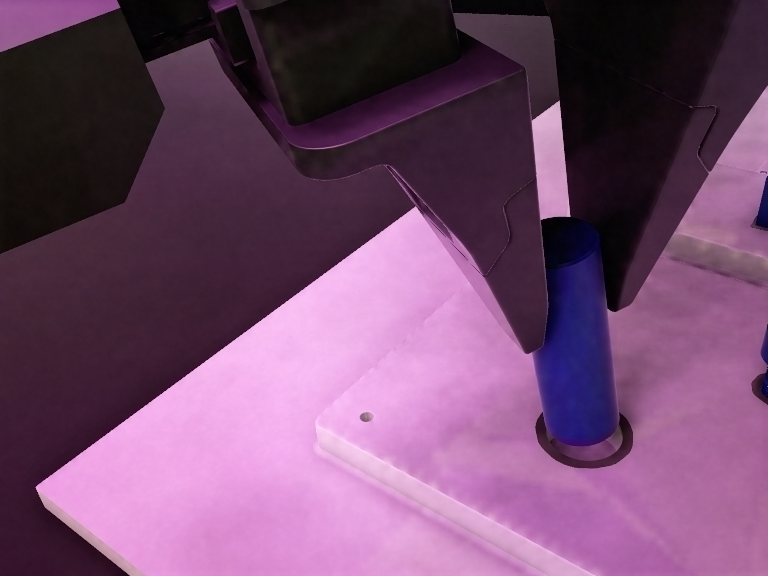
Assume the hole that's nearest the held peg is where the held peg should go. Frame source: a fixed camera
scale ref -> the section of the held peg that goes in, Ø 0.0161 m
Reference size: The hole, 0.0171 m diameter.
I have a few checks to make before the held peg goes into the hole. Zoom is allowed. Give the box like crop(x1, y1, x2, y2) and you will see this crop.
crop(358, 140, 768, 550)
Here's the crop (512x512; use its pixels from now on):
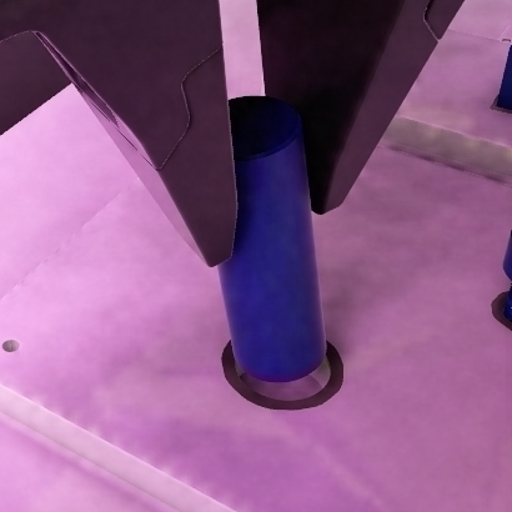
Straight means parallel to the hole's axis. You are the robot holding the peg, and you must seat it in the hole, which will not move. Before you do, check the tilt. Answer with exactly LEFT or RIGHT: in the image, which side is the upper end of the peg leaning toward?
LEFT
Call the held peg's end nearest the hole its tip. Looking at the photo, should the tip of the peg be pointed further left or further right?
It should be pointed further left.
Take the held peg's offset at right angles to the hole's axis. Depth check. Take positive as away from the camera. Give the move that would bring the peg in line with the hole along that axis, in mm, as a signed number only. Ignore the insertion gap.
+3.2
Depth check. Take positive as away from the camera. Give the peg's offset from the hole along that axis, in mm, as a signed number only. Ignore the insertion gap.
-3.2
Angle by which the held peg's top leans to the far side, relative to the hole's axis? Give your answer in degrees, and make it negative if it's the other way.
-4
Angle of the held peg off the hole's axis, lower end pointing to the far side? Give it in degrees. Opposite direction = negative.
4
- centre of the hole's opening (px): (282, 365)
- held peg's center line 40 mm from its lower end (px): (254, 174)
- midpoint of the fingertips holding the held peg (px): (254, 229)
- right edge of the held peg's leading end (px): (326, 350)
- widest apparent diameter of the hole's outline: 97 px
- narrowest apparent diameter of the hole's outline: 67 px
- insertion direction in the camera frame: [0.07, 0.81, 0.58]
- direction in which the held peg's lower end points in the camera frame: [0.24, 0.77, 0.59]
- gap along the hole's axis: 7.1 mm
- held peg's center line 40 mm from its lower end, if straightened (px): (297, 163)
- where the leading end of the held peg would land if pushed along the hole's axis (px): (276, 377)
